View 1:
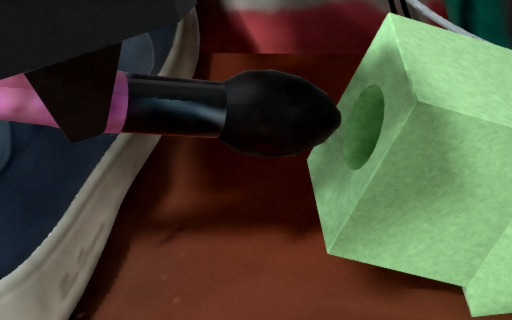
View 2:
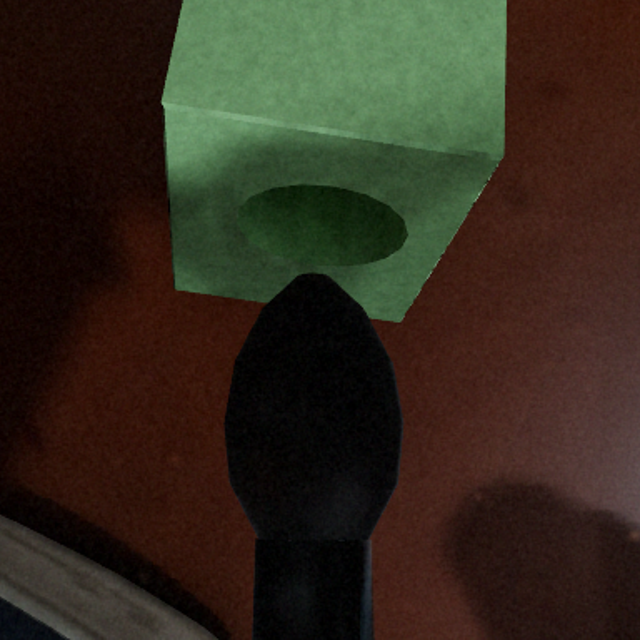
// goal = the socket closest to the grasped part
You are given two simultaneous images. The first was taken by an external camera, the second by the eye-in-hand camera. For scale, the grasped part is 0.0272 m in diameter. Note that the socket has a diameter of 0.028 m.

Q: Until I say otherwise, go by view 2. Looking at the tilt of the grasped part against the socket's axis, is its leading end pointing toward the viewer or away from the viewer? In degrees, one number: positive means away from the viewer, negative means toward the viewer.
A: -8.0
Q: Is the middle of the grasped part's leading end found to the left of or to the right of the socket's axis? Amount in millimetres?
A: 0 mm
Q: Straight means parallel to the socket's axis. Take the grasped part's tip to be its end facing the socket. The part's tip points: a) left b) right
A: a
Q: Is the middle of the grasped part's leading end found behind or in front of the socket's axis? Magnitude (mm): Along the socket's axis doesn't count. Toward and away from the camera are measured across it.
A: 0 mm
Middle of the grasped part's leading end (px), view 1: x=337, y=119
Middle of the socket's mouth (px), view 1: x=363, y=127
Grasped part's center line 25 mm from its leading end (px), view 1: x=262, y=113
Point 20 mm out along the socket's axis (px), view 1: x=305, y=111
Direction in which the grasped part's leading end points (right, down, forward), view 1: [0.94, 0.06, 0.35]
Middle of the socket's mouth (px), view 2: x=321, y=229
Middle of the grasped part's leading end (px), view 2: x=313, y=277
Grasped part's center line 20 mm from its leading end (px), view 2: x=313, y=404
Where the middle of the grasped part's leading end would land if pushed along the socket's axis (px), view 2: x=318, y=228
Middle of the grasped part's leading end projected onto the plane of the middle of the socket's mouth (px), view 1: x=363, y=126
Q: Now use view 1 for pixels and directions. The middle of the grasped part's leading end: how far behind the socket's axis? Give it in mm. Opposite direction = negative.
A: 0
